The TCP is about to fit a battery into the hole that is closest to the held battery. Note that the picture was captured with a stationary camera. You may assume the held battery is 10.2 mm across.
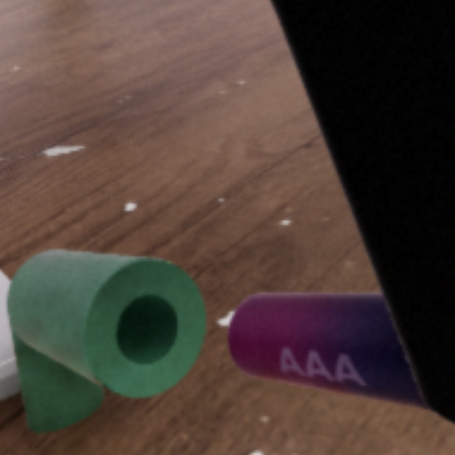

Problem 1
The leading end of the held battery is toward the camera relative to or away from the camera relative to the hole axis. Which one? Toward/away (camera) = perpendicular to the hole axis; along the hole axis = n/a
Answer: Toward
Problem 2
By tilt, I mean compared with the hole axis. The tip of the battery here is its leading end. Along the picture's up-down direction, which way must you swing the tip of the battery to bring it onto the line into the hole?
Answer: Upward
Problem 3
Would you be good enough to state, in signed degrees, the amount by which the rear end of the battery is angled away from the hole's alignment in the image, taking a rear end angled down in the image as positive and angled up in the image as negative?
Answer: -7°
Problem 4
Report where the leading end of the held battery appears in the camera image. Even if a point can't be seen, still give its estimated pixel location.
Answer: (256, 335)
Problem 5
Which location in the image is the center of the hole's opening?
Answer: (147, 330)
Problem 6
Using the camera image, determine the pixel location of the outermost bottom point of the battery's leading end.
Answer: (247, 376)
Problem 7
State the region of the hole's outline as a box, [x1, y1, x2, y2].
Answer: [116, 294, 177, 364]
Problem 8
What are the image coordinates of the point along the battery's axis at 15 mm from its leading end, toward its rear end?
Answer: (382, 346)
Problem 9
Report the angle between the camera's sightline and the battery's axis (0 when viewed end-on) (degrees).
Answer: 46 degrees
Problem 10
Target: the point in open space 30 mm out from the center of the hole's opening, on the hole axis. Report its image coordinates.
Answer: (304, 378)
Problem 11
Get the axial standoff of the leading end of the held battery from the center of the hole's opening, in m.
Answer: 0.023 m
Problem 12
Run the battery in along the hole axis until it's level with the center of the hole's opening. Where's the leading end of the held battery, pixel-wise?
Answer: (148, 308)
